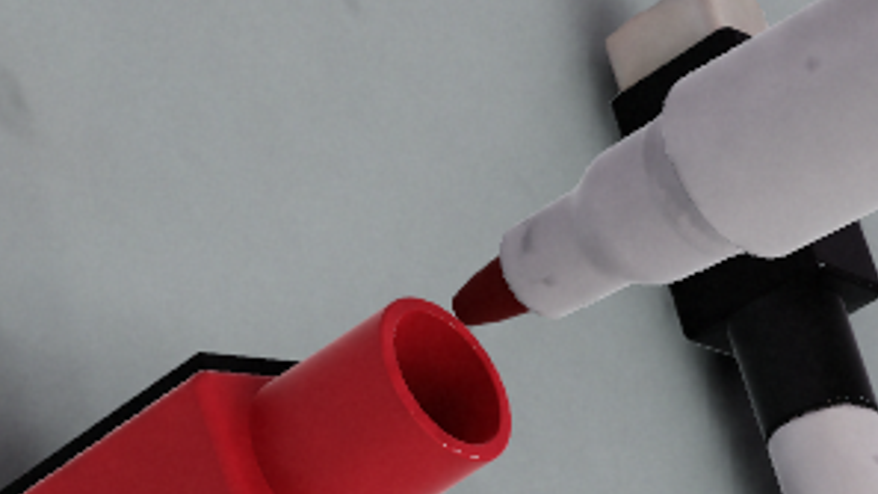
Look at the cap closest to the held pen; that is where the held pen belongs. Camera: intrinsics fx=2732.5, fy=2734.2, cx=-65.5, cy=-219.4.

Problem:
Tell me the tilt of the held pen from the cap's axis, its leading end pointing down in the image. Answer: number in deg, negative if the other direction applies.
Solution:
-4
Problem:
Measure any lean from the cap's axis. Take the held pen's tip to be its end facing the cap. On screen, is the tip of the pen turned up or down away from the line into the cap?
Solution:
up
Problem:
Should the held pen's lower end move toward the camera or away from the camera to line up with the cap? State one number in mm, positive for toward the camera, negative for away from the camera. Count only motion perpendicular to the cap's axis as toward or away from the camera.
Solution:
-0.3
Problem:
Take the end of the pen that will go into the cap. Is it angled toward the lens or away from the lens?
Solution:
Away from the lens
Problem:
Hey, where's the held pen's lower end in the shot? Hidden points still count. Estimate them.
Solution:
(462, 311)
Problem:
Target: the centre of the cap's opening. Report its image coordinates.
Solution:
(447, 376)
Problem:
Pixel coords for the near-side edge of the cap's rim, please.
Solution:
(414, 399)
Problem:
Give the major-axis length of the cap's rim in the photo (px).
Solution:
151
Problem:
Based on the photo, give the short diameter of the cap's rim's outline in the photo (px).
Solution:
78
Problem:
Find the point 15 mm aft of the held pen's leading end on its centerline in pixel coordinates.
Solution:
(682, 193)
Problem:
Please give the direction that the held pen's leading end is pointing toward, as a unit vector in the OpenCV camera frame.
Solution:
[-0.56, 0.50, 0.67]
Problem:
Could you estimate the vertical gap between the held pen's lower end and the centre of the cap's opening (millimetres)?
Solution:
3.1
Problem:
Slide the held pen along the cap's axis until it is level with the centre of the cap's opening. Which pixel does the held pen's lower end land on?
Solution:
(419, 340)
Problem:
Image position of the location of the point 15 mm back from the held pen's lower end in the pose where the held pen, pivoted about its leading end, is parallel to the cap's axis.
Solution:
(687, 160)
